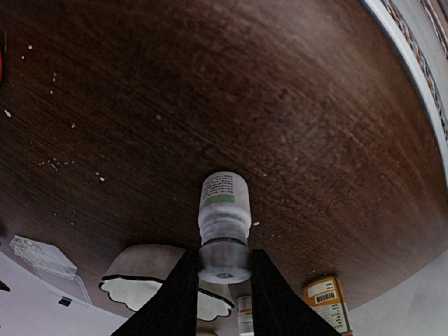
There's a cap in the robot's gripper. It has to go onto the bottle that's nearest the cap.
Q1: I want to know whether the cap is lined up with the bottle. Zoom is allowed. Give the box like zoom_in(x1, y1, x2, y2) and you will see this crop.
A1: zoom_in(180, 210, 280, 310)
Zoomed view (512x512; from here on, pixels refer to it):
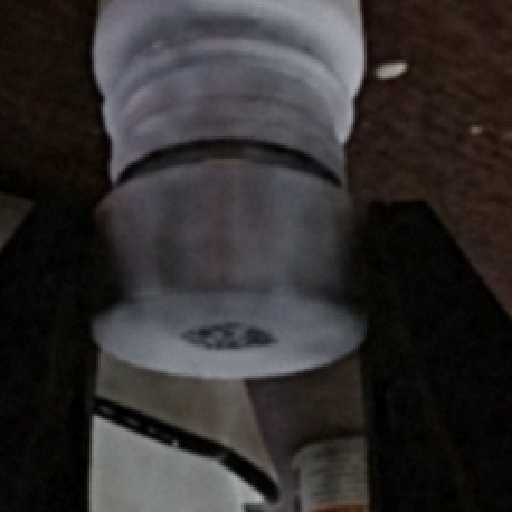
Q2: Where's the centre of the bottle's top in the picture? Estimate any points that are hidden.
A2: (227, 208)
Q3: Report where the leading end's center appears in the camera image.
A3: (229, 224)
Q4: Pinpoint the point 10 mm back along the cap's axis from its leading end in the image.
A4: (228, 320)
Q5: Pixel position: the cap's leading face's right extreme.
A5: (363, 223)
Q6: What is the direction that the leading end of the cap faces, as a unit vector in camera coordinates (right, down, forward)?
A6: [0.00, -0.65, 0.76]
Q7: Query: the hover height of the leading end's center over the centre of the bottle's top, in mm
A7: 2.0
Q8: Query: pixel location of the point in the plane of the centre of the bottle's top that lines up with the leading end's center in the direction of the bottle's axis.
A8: (229, 207)
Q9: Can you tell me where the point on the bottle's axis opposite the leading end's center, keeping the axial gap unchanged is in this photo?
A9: (227, 226)
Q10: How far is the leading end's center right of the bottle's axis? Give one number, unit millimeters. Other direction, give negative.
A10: +0.2
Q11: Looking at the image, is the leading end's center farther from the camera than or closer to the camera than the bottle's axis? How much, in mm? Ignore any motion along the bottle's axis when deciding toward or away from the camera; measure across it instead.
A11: 0.3 mm closer
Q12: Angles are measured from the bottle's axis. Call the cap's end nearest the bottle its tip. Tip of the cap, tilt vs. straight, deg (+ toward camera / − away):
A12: 5°
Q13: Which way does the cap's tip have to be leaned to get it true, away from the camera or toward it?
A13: Away
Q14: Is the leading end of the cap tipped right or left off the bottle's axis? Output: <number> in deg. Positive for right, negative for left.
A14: 0
